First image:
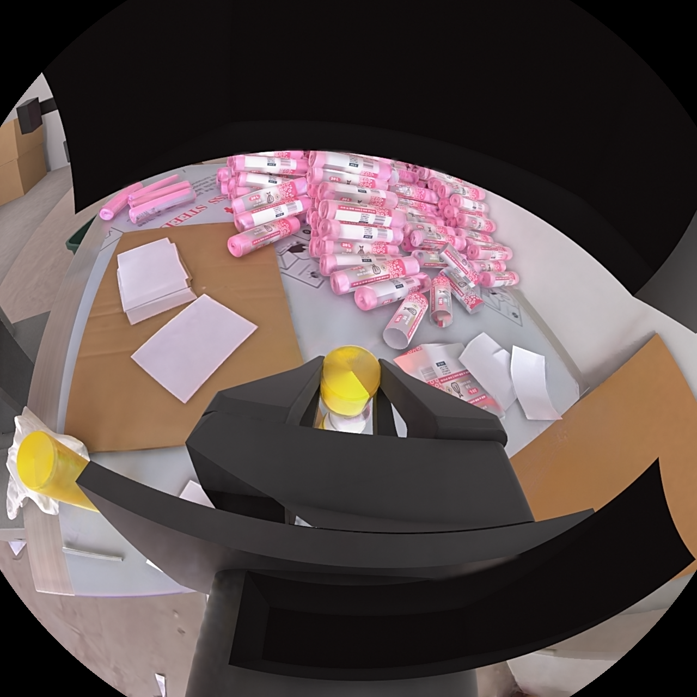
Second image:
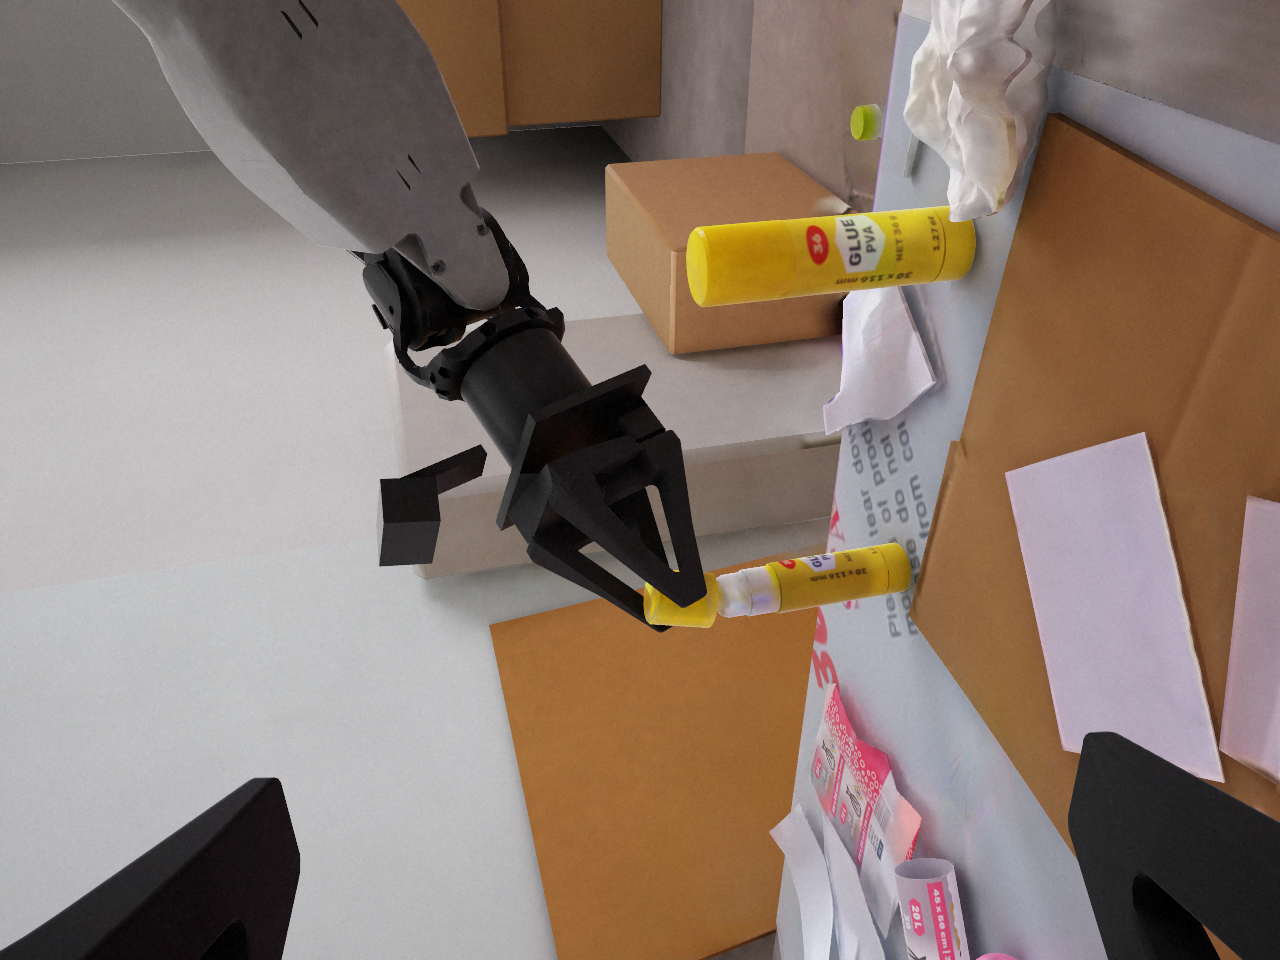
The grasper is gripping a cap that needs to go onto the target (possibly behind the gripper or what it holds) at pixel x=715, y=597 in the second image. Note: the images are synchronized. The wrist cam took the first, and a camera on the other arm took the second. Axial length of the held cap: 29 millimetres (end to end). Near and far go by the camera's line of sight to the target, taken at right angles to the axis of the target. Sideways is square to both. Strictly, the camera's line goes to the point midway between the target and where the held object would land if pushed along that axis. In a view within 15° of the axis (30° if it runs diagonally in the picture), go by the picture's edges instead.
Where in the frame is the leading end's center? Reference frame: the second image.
(709, 600)

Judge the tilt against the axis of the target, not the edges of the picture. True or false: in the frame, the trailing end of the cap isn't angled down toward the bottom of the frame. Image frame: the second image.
True

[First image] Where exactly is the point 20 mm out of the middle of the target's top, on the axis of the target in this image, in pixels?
(366, 386)

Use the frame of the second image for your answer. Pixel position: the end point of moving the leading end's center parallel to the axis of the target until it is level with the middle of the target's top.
(720, 598)

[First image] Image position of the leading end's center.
(345, 393)

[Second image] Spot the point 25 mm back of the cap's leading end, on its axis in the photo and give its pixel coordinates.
(658, 596)

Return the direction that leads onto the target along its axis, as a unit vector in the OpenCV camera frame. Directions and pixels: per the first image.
[-0.25, 0.60, 0.76]

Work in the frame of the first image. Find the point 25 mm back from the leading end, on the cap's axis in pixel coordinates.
(350, 374)

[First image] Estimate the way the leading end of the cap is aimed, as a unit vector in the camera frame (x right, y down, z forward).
[-0.10, 0.47, 0.88]

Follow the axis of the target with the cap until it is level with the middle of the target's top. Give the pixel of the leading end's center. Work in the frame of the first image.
(342, 398)

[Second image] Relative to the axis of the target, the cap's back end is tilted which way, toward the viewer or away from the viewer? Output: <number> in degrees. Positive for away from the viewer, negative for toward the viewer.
-3.6

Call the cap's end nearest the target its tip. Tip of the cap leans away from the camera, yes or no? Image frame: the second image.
Yes

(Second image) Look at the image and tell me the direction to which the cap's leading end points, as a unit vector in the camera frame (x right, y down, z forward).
[0.97, 0.10, 0.24]

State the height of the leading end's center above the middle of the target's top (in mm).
5 mm

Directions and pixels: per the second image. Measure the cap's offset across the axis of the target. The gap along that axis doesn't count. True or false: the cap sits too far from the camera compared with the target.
False

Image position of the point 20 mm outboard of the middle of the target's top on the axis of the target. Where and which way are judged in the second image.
(675, 604)

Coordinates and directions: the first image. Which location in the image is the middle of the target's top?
(354, 405)

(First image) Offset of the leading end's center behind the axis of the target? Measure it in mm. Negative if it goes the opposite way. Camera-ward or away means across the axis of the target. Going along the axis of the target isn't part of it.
0

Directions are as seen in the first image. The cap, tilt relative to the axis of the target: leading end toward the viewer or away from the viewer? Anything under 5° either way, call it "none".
Away

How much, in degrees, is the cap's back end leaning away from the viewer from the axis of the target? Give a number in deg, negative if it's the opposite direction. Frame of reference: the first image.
-13.3
